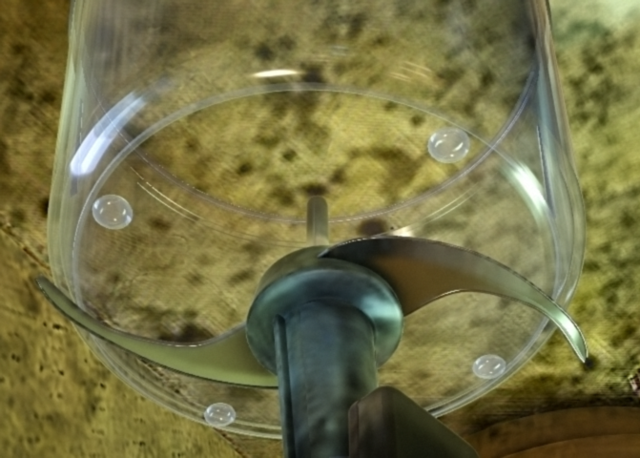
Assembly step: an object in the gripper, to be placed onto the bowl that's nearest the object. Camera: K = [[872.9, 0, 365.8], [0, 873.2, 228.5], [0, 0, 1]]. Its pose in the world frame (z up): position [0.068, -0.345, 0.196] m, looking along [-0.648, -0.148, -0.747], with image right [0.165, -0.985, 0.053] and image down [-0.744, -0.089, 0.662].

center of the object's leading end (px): (323, 298)
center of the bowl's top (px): (321, 297)
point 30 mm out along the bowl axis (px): (324, 419)
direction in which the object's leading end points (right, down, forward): [-0.07, -0.53, 0.85]
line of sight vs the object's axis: 36.5 degrees
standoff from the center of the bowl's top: 6.5 mm
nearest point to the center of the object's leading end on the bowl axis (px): (322, 320)

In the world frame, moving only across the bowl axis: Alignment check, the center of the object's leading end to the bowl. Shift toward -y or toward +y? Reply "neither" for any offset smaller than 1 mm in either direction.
neither

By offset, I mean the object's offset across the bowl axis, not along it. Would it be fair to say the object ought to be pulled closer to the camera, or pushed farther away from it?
pushed

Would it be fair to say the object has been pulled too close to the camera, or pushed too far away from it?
pulled

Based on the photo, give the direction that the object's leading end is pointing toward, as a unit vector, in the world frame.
[-0.17, -0.01, -0.99]

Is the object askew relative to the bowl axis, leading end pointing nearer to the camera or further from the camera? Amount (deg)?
further, 9.6 degrees

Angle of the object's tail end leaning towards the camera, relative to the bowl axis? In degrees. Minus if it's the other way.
9.6

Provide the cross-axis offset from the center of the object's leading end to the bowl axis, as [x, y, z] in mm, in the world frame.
[-6.3, -0.6, 0.0]
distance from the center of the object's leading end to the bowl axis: 6.3 mm
